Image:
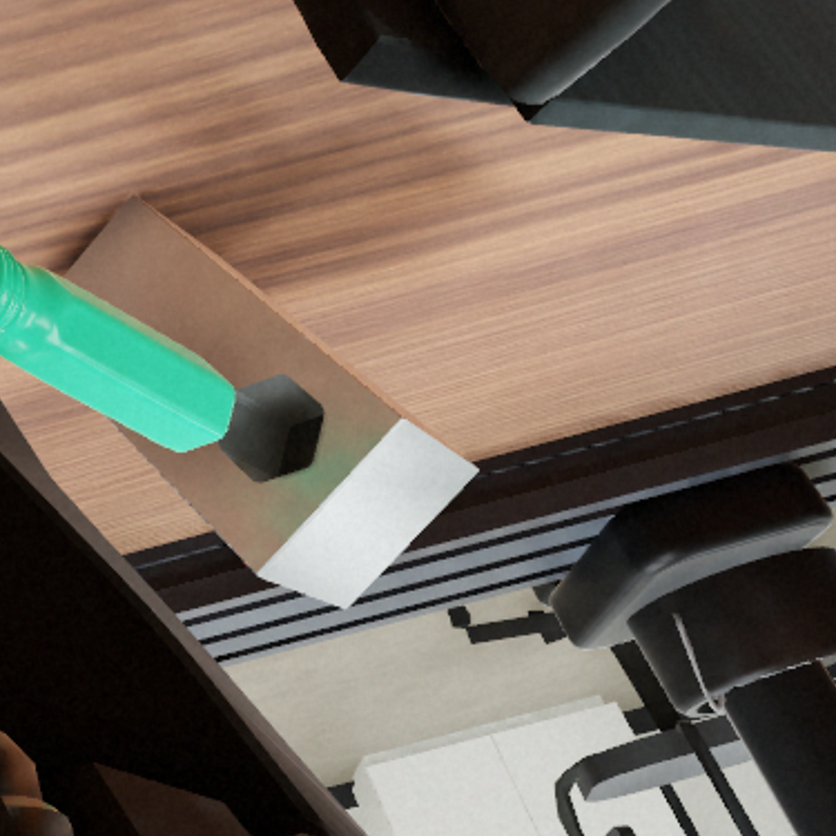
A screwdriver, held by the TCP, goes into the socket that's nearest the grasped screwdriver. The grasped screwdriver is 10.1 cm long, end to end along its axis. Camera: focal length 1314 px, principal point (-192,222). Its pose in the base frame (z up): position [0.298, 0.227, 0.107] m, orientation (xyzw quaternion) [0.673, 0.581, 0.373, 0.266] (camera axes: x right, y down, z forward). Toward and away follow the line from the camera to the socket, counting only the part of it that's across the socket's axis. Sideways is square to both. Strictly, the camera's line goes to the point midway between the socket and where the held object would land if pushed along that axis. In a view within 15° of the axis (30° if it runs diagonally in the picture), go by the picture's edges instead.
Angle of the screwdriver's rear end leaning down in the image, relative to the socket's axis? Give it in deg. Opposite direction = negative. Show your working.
Leading end at (199,410)
30 mm back along its center line: (72,339)
If it were straight, that would be at (72,342)
The difference has a component of 2.4 px up in the image
At about 9.46 px/mm, that's 2.4 / 9.46 = 0.3 mm
Its rear end leans asin(0.3 / 30) = 1° that way, so its leading end points down in the image
Answer: -1

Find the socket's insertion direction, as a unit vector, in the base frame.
[0.78, 0.63, 0.00]

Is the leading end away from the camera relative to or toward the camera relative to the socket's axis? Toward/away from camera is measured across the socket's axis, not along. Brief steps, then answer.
Leading end at (199,410), socket at (270,427)
Gap along the axis ≈ 14.4 mm
Pushed straight in, it lands at (250,437)
Its miss has a component of 12.9 px away from the camera
Scale that way ≈ 7.46 px/mm
Offset = 12.9 / 7.46 = 1.7 mm
Answer: Away

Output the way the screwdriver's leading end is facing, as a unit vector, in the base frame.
[0.78, 0.63, 0.01]
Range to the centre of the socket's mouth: 18.0 cm
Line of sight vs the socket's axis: 26°
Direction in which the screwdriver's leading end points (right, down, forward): [0.65, 0.35, 0.68]
